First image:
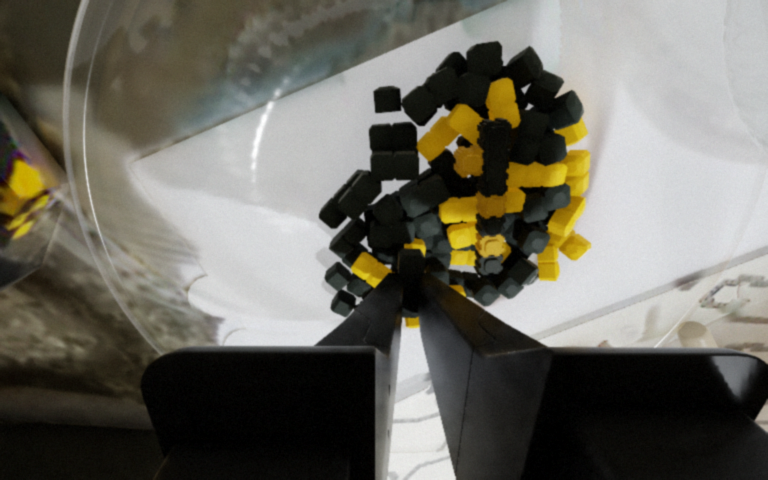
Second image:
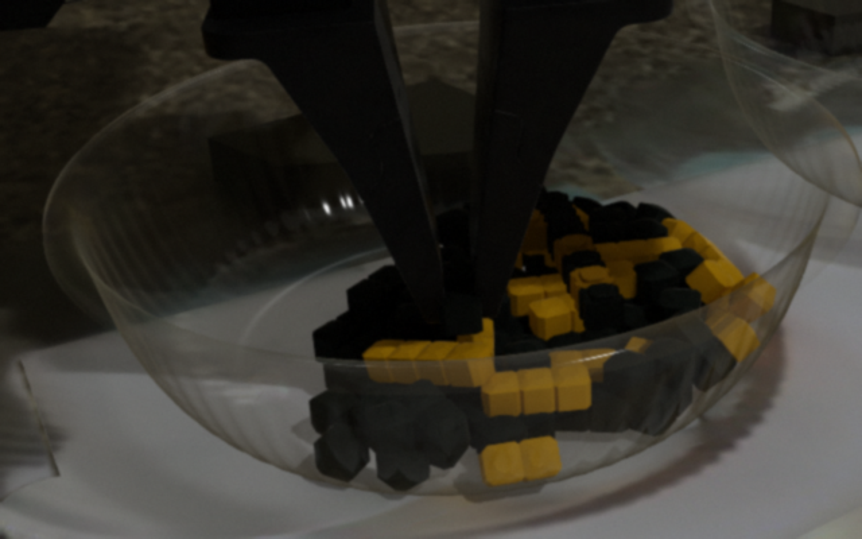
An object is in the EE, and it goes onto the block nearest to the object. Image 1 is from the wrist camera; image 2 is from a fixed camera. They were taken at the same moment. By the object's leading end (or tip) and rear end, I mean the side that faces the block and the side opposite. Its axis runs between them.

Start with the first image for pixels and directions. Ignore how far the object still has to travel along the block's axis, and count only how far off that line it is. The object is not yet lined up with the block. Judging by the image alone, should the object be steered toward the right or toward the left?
Toward the right
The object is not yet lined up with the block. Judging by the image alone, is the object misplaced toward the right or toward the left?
Toward the left
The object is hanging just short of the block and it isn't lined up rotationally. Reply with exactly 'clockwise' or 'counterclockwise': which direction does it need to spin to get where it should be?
clockwise
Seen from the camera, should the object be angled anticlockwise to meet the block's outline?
No
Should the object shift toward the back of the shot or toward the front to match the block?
Toward the front
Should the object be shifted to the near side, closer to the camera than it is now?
Yes
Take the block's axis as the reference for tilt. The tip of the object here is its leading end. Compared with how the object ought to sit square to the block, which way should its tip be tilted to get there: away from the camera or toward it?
Toward it
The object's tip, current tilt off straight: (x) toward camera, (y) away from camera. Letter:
y
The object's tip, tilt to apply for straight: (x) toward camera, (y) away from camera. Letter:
x
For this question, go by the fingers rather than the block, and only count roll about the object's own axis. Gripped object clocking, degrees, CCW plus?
-2°
